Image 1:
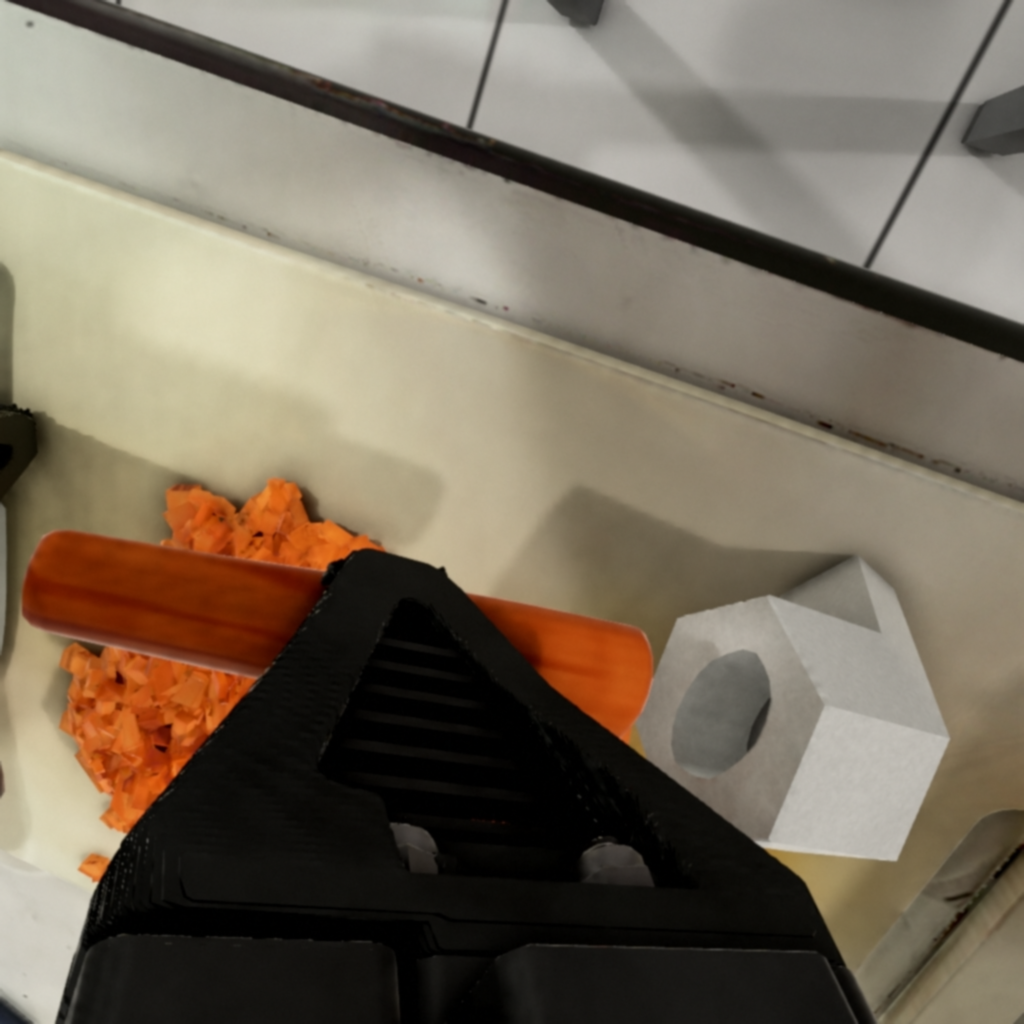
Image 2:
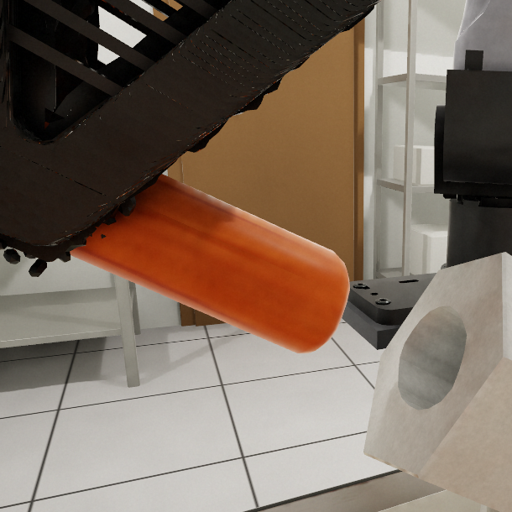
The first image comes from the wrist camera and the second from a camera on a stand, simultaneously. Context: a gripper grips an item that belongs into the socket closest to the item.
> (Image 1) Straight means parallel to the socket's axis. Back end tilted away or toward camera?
away

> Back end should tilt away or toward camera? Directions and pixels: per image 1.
toward

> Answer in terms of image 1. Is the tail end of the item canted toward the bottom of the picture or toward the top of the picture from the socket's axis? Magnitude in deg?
Down, 2 degrees

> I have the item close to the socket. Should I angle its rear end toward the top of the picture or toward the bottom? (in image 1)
Top

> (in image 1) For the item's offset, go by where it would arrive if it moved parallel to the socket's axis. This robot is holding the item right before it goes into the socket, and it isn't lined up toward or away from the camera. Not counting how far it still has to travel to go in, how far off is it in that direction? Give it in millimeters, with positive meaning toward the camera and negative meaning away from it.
-1 mm

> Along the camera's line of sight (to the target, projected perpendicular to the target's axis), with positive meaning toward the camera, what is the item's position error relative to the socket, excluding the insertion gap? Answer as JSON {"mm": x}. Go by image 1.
{"mm": -1}
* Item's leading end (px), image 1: [624, 693]
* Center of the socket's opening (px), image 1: [717, 715]
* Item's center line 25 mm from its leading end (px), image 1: [507, 669]
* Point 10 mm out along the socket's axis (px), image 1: [680, 706]
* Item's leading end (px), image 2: [331, 308]
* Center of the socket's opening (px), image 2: [429, 356]
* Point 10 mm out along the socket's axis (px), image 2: [389, 335]
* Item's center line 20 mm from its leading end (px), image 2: [231, 264]
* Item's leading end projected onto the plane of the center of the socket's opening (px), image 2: [428, 359]
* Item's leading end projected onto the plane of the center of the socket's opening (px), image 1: [715, 714]

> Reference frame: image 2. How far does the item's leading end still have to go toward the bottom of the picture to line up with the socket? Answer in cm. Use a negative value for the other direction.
-0.1
